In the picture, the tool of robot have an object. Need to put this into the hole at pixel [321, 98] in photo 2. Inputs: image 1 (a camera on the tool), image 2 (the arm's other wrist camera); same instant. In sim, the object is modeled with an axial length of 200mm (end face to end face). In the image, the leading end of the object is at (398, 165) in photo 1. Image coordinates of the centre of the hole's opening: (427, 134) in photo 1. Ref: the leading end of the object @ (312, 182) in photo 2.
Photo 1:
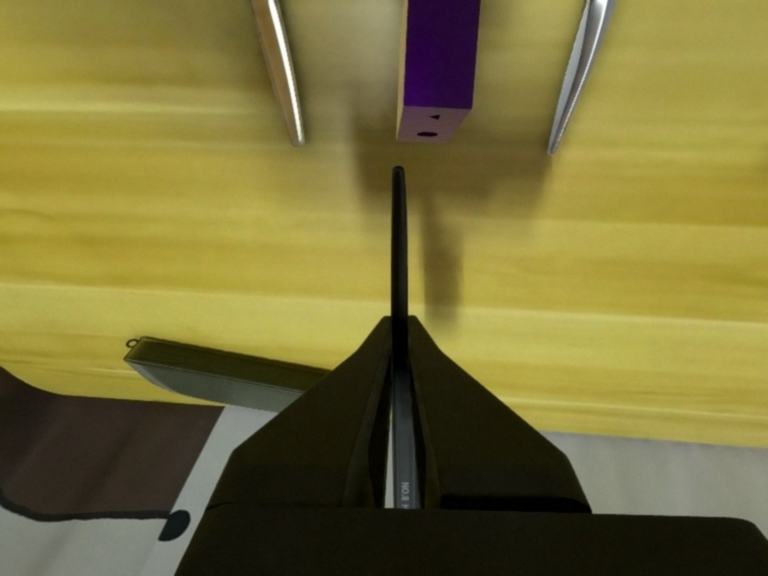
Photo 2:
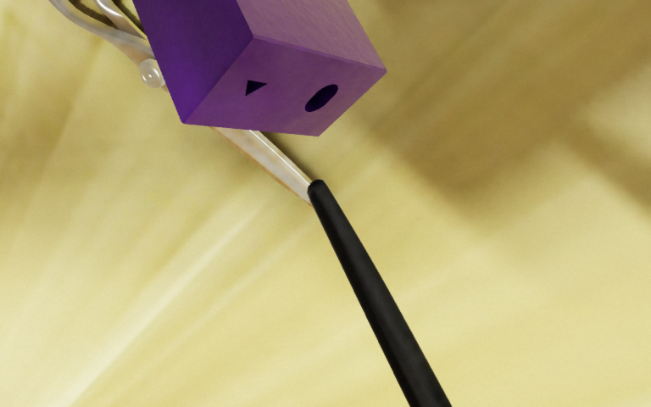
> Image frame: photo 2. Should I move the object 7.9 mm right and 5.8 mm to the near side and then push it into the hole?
Not yet. Tilt the object's rear end 2.2° left and 2.6° to the far side, pivoting on its leading end. Then make that move, and guide it straight in.
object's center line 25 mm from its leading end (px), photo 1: (399, 236)
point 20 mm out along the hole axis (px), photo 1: (424, 192)
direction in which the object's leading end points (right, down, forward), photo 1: [-0.02, -0.99, -0.14]
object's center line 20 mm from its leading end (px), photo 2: (364, 280)
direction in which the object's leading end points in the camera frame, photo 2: [-0.44, -0.82, 0.37]
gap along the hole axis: 11.1 mm
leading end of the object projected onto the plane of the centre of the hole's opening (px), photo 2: (288, 132)
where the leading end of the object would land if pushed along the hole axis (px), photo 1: (399, 133)
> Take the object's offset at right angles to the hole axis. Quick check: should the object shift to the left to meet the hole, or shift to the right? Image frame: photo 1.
It should shift to the right.
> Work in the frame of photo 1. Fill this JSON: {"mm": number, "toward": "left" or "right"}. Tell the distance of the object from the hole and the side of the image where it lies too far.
{"mm": 9.8, "toward": "left"}
